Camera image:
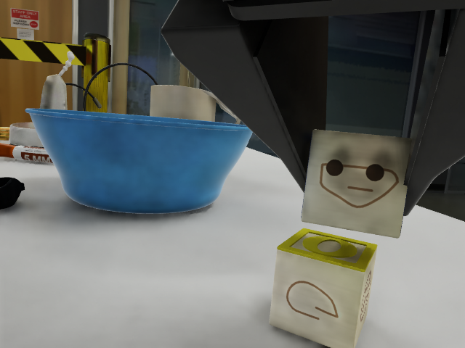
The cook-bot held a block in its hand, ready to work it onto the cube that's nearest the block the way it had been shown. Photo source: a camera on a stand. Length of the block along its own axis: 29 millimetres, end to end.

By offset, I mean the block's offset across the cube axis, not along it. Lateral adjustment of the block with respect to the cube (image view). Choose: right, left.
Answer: Left
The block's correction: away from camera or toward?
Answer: Away from the camera.
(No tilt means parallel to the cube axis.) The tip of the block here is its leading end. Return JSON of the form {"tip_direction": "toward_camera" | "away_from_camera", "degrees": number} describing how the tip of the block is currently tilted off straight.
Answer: {"tip_direction": "toward_camera", "degrees": 4}
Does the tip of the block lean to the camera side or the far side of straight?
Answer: It leans to the camera side, by 4°.
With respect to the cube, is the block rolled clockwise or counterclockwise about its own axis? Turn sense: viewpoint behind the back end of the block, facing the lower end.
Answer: counterclockwise
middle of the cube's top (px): [329, 245]
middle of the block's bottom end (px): [348, 221]
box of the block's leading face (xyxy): [300, 208, 400, 239]
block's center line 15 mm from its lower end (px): [355, 178]
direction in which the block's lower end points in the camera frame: [-0.11, 0.99, 0.09]
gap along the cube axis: 10.9 mm
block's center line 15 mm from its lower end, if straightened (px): [354, 178]
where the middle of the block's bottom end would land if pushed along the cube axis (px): [344, 252]
